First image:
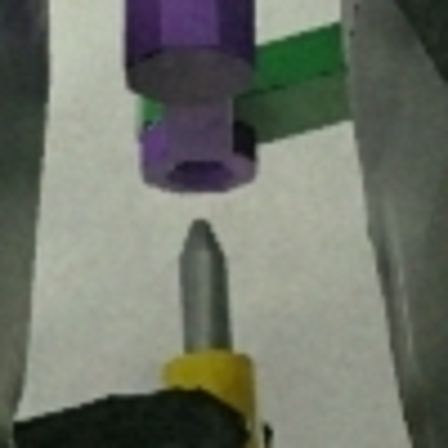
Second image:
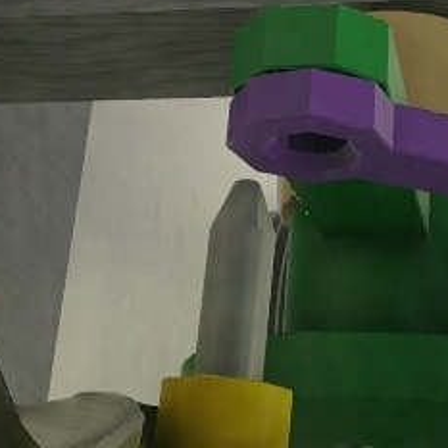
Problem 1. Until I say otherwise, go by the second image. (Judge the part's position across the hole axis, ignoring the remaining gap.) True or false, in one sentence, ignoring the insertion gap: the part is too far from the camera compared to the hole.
False, it is not too far from the camera.
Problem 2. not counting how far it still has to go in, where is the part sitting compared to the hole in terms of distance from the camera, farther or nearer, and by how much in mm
nearer, 2.4 mm
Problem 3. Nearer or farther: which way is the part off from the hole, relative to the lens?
Nearer
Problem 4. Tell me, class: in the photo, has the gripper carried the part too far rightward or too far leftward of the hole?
It has carried it too far leftward.
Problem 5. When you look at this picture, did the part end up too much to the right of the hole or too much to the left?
left
